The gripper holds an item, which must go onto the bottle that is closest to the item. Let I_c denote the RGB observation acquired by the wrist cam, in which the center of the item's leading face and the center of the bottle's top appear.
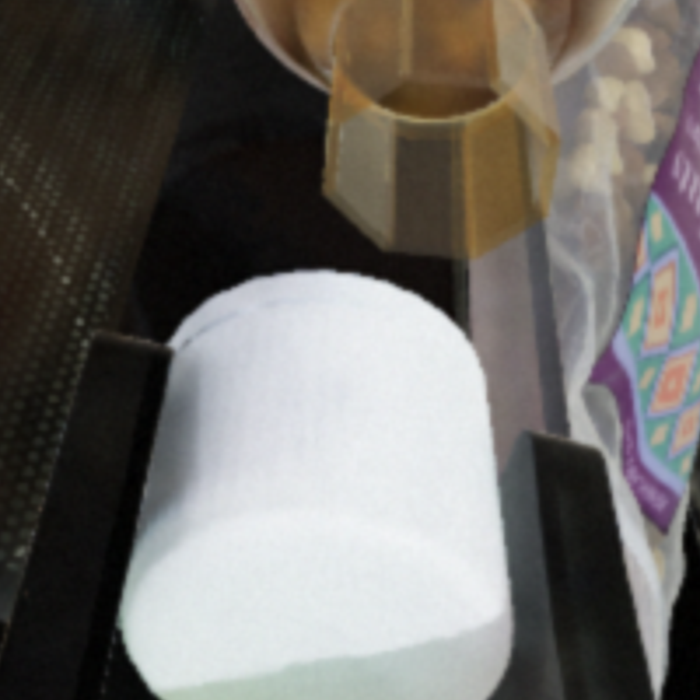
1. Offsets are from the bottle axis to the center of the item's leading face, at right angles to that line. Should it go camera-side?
Yes.

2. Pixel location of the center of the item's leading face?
(320, 392)

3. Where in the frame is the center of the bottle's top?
(439, 169)

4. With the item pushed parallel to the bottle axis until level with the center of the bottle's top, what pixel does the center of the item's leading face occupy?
(335, 228)

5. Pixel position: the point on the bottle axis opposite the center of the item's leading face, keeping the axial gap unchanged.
(442, 329)

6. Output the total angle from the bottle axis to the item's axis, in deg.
1°
